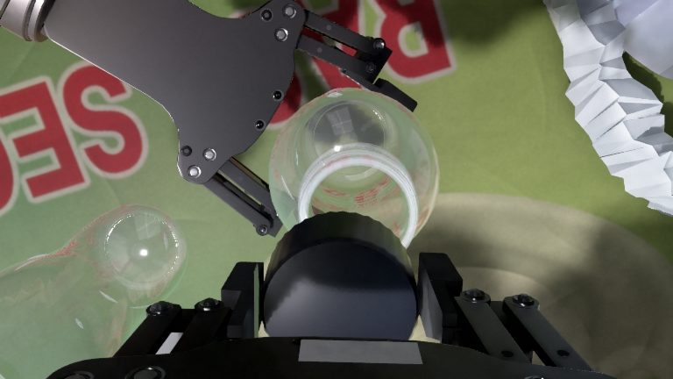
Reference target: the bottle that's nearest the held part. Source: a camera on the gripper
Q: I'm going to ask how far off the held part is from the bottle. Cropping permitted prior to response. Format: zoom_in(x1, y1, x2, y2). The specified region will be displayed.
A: zoom_in(150, 29, 500, 379)
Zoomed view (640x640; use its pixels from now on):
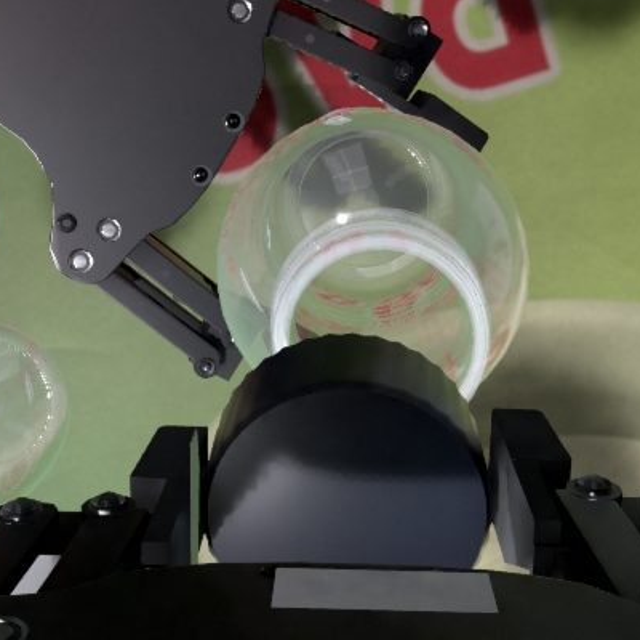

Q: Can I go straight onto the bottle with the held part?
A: Not yet. Swing the held part's back end 8° to the near side, pivoting on its leading end. Shift the held part 6.8 mm right and 16.3 mm to the near side. Then slide it straight on.

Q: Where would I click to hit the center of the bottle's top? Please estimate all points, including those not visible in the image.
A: [382, 342]

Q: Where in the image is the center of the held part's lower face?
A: [346, 456]

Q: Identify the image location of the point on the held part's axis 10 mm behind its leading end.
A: [346, 489]

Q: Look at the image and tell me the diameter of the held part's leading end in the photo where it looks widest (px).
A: 265

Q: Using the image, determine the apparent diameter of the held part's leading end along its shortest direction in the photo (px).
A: 237

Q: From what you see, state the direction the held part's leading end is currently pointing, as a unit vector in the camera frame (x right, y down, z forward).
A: [0.01, -0.32, 0.95]

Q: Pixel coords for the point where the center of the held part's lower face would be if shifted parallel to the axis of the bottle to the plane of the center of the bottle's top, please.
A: [346, 448]

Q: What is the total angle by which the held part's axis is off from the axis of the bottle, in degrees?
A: 8
